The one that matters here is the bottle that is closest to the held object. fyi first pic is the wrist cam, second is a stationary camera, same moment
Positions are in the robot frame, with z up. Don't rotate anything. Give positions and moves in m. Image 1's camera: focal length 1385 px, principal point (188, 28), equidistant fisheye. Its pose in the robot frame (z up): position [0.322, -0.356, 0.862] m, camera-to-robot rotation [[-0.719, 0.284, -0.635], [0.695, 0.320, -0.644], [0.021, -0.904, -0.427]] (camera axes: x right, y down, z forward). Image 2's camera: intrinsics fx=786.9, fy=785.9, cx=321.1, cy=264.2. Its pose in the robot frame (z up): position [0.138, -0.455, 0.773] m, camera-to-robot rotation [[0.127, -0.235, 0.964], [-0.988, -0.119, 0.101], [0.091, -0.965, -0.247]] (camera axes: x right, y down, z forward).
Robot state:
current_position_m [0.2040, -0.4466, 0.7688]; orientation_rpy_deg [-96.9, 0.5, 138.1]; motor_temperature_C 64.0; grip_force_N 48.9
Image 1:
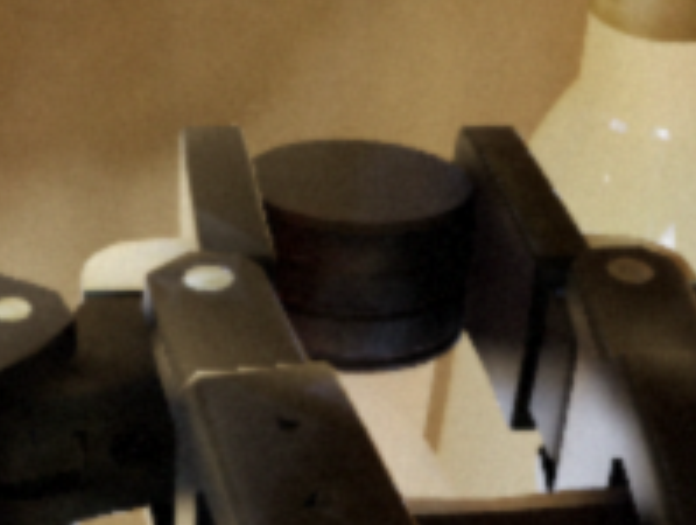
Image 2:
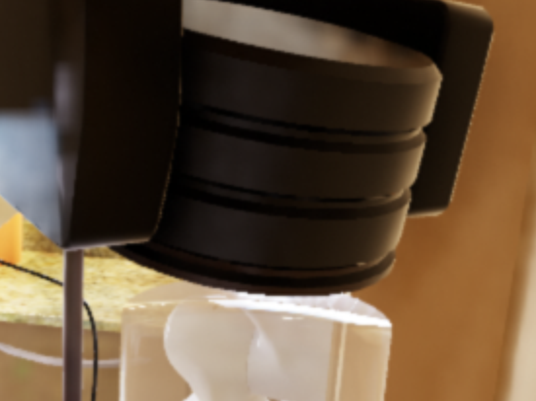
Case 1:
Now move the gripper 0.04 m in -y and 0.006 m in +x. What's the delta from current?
[0.0060, -0.0400, 0.0000]

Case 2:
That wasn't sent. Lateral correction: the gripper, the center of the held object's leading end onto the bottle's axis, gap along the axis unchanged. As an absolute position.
[0.2009, -0.4494, 0.7688]
